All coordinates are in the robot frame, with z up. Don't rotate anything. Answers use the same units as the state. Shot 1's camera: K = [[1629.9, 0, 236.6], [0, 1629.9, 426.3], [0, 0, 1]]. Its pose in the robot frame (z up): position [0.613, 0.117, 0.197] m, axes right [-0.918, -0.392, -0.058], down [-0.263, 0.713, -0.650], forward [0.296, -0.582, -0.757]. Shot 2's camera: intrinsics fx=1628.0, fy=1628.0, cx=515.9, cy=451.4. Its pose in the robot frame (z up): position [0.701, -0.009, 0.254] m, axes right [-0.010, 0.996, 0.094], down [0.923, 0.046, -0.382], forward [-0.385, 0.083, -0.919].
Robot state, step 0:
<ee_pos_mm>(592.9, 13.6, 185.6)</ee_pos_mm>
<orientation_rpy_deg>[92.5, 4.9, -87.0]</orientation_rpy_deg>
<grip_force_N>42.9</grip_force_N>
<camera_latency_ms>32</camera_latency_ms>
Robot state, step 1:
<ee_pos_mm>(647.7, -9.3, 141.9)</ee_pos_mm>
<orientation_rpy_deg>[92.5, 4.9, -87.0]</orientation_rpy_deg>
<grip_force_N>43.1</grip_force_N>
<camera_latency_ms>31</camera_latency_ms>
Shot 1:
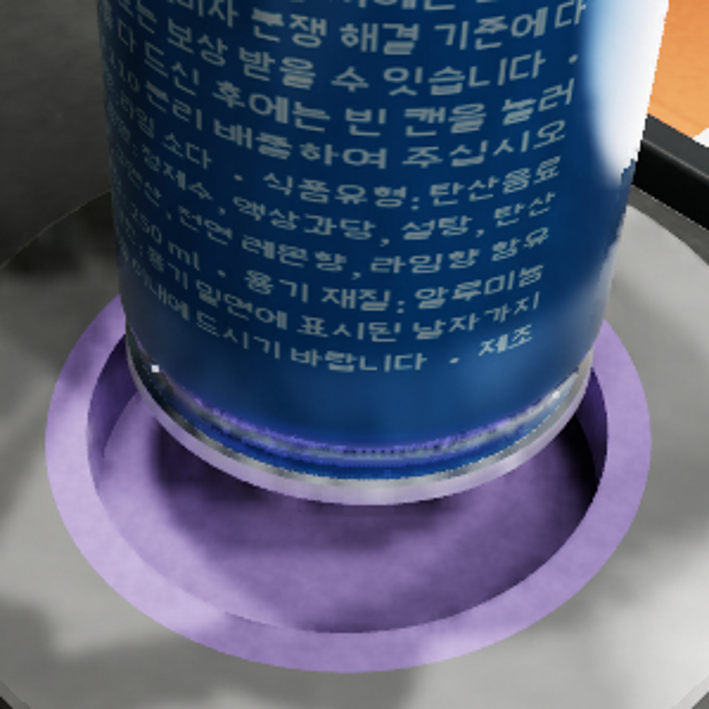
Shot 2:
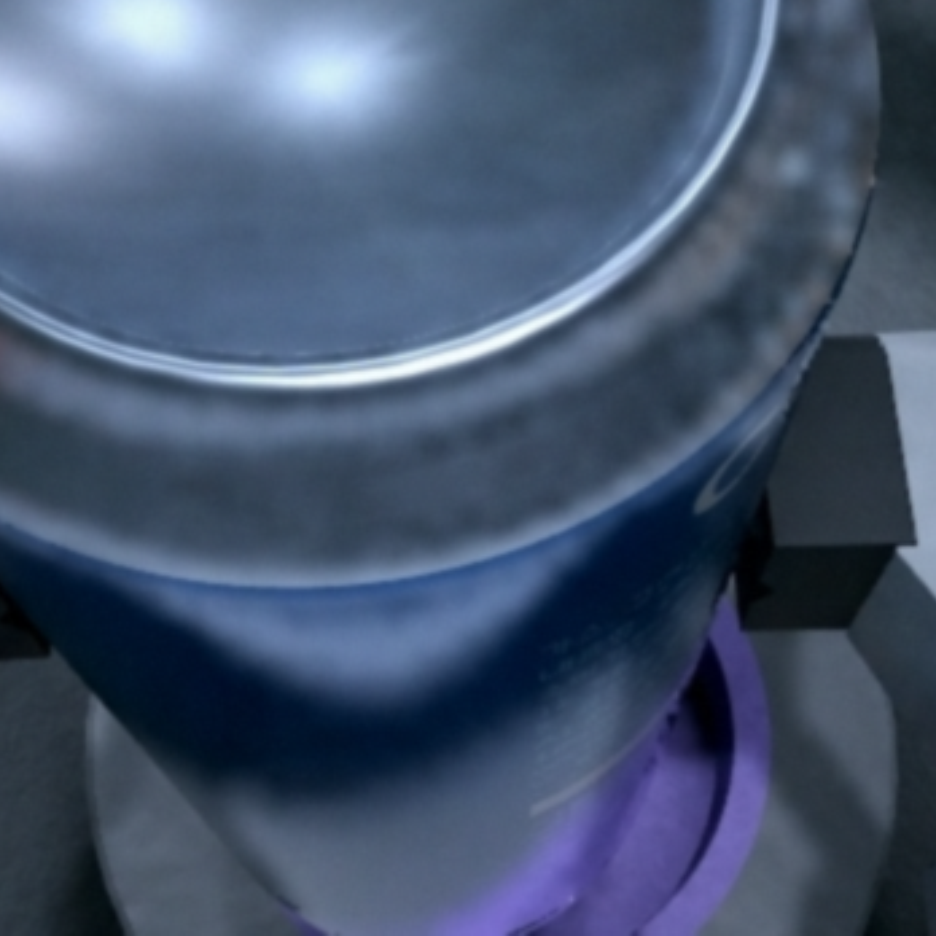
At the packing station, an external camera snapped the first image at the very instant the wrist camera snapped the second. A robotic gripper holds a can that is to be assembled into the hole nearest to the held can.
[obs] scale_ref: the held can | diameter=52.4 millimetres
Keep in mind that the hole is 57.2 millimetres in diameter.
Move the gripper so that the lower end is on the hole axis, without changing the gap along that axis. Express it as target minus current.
(-1.6, 8.5, 0.0)

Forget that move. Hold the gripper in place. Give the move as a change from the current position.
(0.0, 0.0, 0.0)

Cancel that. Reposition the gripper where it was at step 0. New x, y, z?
(592.9, 13.6, 185.6)
